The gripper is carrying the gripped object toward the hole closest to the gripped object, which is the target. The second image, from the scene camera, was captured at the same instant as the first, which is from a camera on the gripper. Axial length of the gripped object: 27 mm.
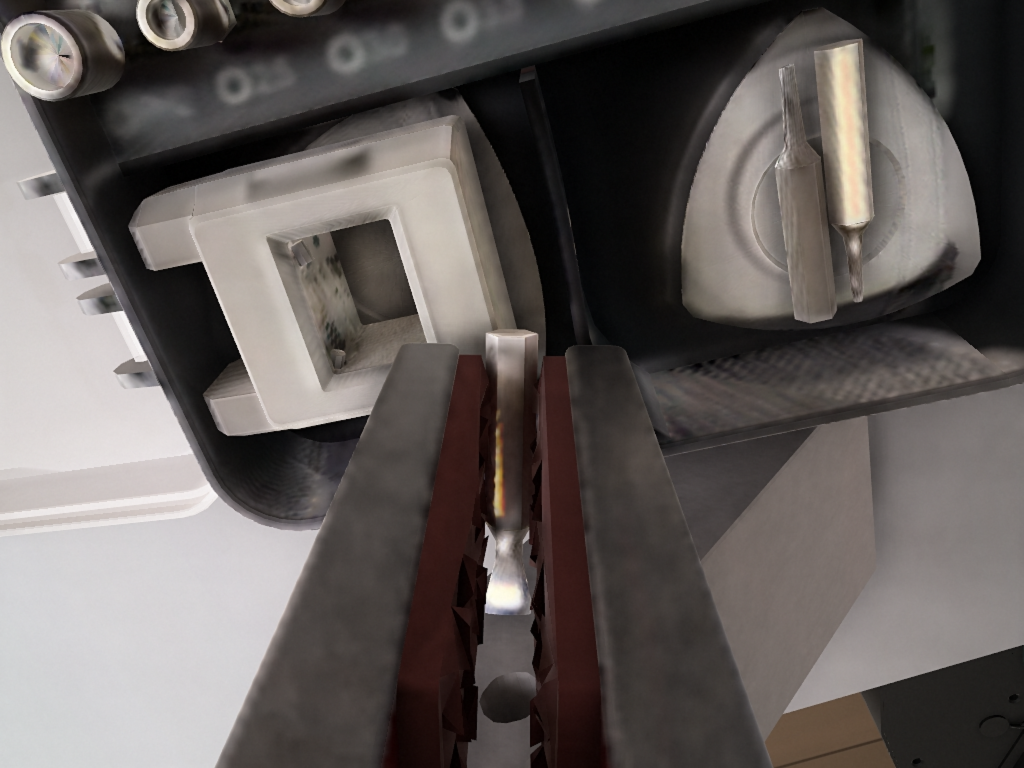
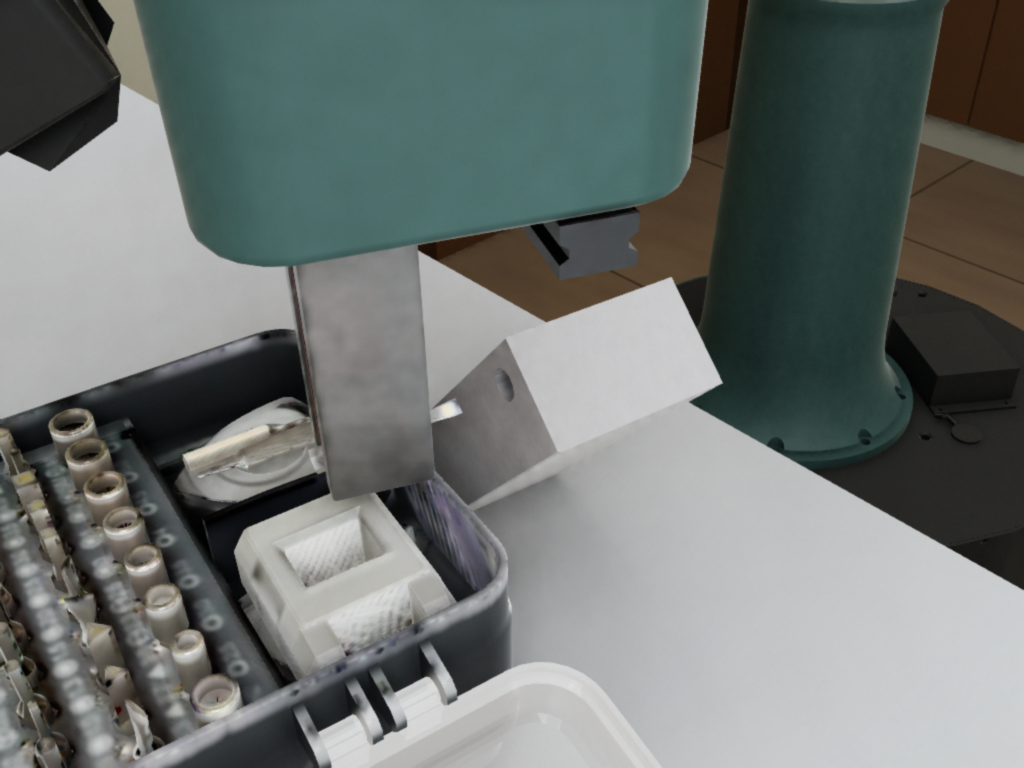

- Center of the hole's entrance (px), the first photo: [511, 696]
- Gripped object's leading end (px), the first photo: [507, 613]
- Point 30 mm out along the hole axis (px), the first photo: [425, 436]
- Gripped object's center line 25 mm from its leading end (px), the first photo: [512, 357]
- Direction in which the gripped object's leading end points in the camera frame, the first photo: [-0.02, 0.97, 0.24]
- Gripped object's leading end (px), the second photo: [458, 405]
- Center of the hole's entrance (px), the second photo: [504, 384]
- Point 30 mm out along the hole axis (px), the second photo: [351, 443]
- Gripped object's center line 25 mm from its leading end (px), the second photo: [324, 457]
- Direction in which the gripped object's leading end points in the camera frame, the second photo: [0.93, -0.36, 0.11]
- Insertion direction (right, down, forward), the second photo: [0.85, -0.33, 0.42]
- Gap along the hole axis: 8.5 mm
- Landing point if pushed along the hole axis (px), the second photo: [499, 389]
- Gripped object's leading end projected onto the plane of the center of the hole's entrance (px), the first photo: [528, 677]

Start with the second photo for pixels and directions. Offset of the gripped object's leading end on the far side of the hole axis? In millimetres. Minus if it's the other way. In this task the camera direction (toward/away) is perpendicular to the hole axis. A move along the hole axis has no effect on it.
2.7

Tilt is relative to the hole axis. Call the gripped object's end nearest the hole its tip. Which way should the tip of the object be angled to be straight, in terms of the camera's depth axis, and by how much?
Away from the camera, 19°

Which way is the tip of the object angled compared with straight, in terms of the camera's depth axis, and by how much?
Toward the camera, 19°

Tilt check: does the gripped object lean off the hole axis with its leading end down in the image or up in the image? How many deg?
0 deg
